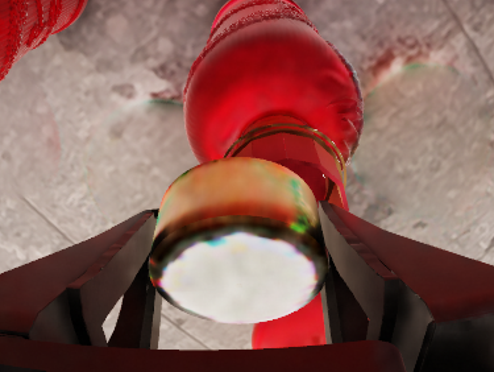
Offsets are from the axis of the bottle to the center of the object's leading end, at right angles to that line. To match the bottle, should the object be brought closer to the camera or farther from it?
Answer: Farther
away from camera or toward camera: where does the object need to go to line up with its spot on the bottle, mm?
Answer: away from camera, 8 mm
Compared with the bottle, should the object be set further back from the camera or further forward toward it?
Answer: Further back
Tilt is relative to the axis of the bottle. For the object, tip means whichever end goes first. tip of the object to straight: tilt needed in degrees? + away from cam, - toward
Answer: +10°
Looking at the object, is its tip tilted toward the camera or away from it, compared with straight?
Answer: toward
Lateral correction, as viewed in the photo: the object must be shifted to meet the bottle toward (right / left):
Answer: Right
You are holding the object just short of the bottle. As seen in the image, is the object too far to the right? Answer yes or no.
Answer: No
